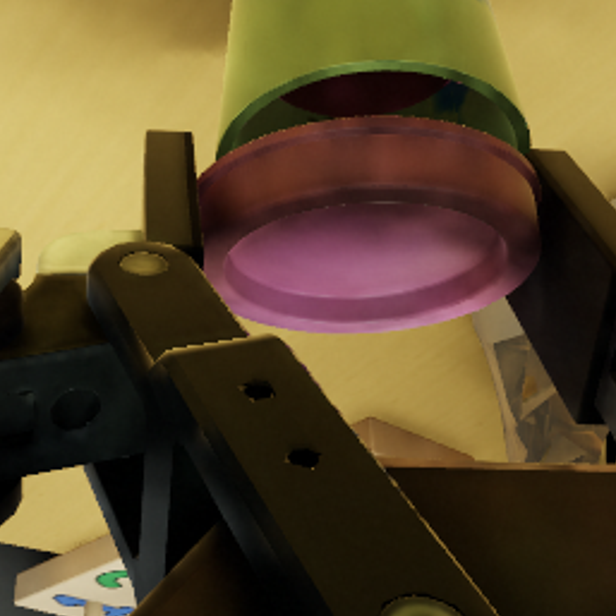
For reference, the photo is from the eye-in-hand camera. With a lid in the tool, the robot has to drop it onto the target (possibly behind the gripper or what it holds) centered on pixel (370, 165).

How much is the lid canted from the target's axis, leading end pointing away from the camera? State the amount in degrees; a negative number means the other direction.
-7
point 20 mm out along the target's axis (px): (381, 285)
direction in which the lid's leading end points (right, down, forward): [0.00, -0.87, 0.50]
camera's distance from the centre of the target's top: 16.9 cm
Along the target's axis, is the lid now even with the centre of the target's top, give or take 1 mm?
no
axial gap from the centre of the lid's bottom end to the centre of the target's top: 7.6 mm
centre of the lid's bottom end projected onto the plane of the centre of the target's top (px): (355, 166)
